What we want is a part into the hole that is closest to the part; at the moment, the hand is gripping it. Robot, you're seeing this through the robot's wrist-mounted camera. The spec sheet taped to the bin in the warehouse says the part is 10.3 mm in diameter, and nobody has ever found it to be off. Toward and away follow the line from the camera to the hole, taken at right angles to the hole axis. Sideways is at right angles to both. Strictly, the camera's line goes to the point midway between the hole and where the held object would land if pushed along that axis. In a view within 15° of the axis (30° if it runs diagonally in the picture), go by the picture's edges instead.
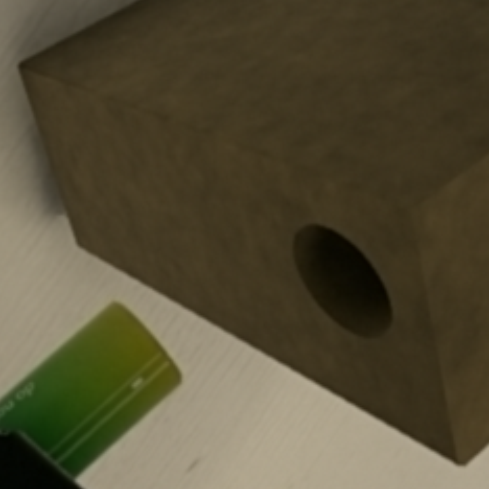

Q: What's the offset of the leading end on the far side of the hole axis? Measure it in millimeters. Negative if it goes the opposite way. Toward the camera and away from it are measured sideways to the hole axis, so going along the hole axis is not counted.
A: 1.3
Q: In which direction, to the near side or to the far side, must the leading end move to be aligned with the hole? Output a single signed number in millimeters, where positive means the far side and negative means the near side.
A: -1.3
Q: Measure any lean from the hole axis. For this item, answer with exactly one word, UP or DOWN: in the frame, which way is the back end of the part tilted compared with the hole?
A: DOWN
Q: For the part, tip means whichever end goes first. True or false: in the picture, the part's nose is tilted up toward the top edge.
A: True
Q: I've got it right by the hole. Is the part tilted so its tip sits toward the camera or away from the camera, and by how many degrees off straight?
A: Tip toward the camera, 17°
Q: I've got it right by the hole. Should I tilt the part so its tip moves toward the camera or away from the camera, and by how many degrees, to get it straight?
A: Tip away from the camera, 17°
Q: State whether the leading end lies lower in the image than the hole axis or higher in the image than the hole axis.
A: higher
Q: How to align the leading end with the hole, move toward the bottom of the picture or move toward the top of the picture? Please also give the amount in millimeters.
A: 6.3 mm down
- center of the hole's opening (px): (340, 281)
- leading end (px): (151, 336)
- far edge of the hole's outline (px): (313, 299)
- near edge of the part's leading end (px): (155, 334)
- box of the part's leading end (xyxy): [116, 295, 187, 378]
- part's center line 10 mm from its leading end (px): (72, 407)
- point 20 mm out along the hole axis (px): (193, 391)
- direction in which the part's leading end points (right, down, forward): [0.76, -0.63, 0.18]
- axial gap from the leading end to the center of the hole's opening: 19.9 mm
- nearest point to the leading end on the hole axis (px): (194, 390)
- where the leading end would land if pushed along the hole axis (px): (297, 234)
